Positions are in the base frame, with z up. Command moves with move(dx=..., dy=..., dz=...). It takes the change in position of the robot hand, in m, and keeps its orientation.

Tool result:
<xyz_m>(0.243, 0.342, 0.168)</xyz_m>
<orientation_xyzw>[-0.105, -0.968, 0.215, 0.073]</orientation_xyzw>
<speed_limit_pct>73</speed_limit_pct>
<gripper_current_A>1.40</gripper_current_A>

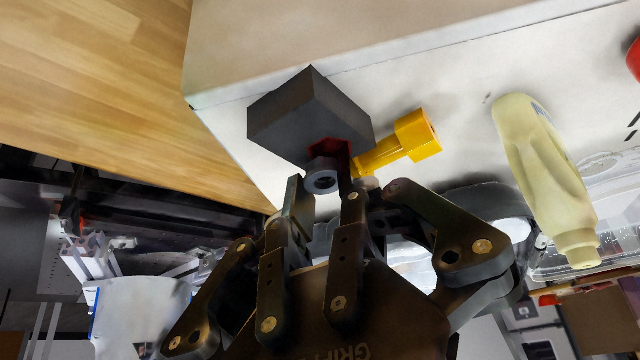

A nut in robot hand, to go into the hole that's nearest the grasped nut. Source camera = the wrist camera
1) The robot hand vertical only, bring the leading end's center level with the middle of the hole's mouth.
move(dx=0.000, dy=0.000, dz=-0.004)
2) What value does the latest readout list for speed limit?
73%
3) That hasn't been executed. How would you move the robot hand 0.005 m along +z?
move(dx=0.000, dy=0.000, dz=0.005)
